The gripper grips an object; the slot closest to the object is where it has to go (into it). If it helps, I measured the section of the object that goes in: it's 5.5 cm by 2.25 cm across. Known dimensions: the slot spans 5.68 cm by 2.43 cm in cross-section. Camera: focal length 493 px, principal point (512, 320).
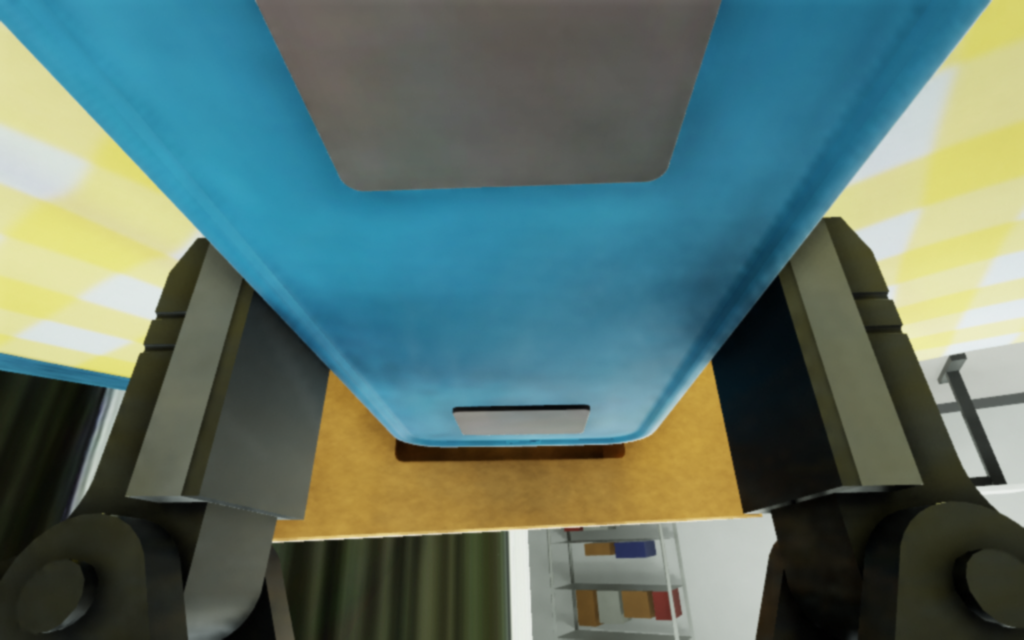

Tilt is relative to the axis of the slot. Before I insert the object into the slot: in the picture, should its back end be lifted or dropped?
Dropped

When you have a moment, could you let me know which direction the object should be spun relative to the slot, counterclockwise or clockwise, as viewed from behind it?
Counterclockwise

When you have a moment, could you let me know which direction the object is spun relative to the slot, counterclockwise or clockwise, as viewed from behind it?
Clockwise

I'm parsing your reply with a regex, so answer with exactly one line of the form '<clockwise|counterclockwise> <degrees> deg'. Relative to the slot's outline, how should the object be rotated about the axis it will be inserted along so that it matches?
counterclockwise 2.9 deg

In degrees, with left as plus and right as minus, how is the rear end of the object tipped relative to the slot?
+15.6°
